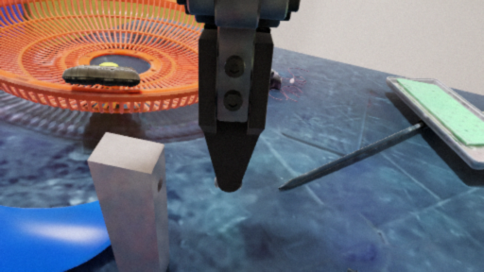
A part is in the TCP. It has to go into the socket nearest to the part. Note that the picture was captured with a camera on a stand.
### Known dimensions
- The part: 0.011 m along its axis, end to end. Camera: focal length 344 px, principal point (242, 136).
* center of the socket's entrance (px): (160, 183)
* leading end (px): (214, 178)
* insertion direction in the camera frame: [-0.98, -0.20, 0.03]
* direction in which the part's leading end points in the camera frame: [-0.97, -0.23, 0.02]

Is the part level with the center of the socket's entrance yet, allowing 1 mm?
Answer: no
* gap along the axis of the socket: 21.9 mm
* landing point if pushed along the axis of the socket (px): (158, 167)

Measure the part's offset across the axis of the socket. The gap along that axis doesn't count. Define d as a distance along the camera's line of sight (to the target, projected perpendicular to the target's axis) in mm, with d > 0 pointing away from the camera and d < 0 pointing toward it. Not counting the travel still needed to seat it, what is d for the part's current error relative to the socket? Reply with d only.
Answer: -8.7
